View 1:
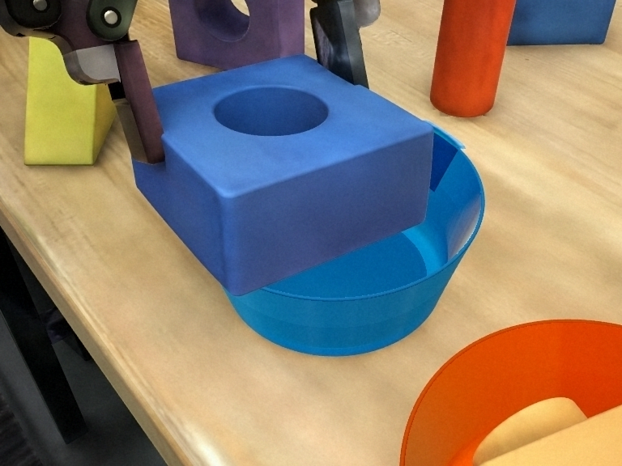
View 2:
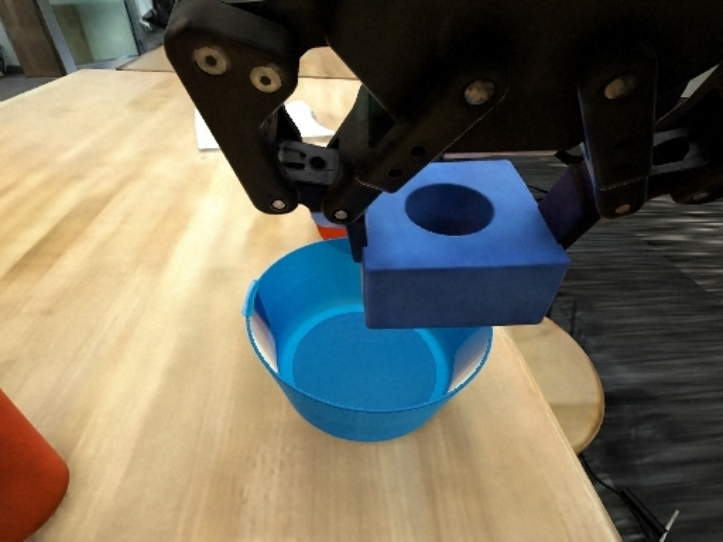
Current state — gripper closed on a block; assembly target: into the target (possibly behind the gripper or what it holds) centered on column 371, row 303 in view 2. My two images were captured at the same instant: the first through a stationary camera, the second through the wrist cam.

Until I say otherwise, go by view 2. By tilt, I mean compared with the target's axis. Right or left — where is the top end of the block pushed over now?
It is pushed over to the left.

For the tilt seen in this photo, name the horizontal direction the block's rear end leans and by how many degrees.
Left, 4°

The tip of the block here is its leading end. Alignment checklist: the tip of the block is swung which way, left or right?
right

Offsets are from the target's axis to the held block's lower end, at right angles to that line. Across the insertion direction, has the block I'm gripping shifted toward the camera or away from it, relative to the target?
It has shifted away from the camera.

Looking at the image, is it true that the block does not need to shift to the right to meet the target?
Yes

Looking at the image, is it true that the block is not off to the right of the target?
No

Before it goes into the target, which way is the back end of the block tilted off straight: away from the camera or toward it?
The back end is tilted 7° toward the camera.
